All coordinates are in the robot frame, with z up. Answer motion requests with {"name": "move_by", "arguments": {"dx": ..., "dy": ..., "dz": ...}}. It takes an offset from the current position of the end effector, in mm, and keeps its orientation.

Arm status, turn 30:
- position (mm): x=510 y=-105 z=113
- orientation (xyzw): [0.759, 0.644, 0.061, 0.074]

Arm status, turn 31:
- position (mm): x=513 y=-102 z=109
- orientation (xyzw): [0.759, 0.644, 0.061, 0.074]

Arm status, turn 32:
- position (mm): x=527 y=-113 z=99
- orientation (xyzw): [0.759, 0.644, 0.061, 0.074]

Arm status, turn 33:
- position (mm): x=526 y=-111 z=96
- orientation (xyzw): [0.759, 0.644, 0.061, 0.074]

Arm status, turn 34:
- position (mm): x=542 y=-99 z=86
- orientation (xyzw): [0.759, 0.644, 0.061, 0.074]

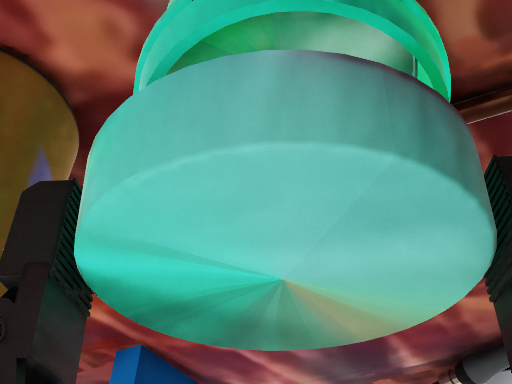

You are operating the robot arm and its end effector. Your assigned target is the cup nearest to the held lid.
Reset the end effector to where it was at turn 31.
{"name": "move_by", "arguments": {"dx": -29, "dy": -3, "dz": 23}}
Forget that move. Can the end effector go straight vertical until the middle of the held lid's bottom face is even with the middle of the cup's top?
{"name": "move_by", "arguments": {"dx": 0, "dy": 0, "dz": -14}}
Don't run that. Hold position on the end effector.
{"name": "move_by", "arguments": {"dx": 0, "dy": 0, "dz": 0}}
